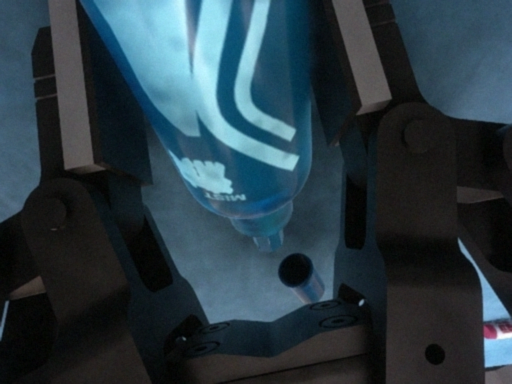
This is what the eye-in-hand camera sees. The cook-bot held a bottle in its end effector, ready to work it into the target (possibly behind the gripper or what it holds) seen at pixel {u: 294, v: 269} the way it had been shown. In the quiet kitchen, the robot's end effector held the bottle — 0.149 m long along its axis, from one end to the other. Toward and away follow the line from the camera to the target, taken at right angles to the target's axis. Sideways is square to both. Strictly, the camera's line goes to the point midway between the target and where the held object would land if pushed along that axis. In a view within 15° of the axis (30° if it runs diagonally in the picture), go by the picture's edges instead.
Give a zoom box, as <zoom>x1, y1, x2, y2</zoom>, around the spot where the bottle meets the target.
<zoom>170, 180, 330, 340</zoom>
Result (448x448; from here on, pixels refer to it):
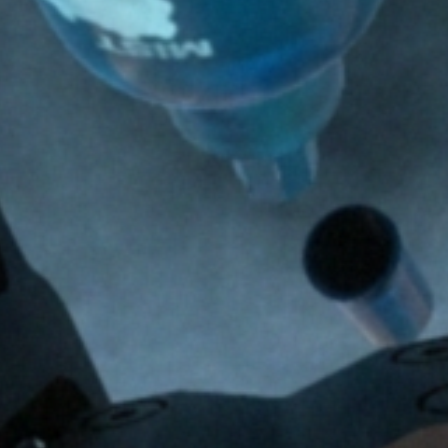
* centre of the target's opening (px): [349, 249]
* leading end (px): [277, 165]
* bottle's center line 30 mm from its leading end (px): [247, 59]
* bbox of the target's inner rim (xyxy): [308, 209, 391, 291]
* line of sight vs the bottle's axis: 29.3°

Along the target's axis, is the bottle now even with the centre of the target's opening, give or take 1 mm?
no
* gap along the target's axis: 20.4 mm
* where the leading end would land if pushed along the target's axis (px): [320, 221]

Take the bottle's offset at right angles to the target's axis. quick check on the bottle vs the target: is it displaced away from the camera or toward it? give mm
away from the camera, 8.1 mm

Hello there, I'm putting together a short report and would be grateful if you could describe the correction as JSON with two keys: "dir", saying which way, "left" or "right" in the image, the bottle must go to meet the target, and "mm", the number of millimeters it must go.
{"dir": "right", "mm": 1.1}

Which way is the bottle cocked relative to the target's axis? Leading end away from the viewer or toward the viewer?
away

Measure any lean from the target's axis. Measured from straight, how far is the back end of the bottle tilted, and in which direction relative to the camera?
10.2°, toward the camera

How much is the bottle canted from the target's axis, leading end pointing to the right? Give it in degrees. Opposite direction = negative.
-10.5

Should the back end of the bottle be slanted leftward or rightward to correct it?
It should be slanted leftward.
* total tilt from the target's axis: 14.6°
